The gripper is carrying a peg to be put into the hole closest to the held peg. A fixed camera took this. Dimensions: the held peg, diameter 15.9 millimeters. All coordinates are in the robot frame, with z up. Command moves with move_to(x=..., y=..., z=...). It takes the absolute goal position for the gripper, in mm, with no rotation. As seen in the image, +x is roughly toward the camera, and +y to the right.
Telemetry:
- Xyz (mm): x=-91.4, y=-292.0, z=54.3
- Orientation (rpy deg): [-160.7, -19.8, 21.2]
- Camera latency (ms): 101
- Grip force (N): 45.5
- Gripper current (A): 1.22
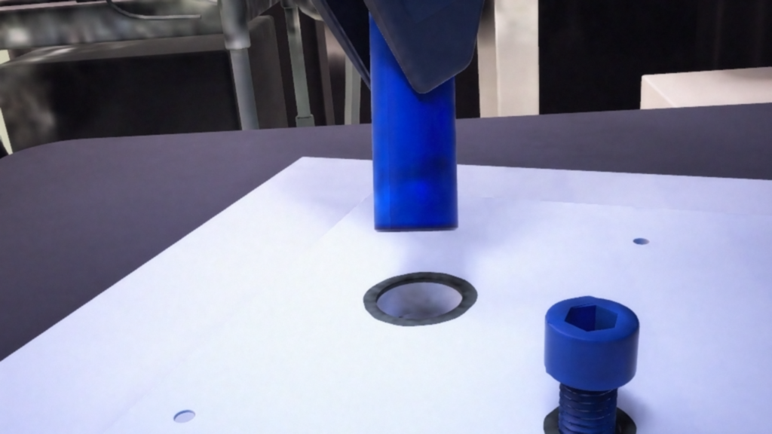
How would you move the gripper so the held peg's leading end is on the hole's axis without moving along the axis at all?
move_to(x=-91.5, y=-292.4, z=54.3)
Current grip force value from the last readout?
45.5 N
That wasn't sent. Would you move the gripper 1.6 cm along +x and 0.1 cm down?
move_to(x=-75.4, y=-292.0, z=53.3)
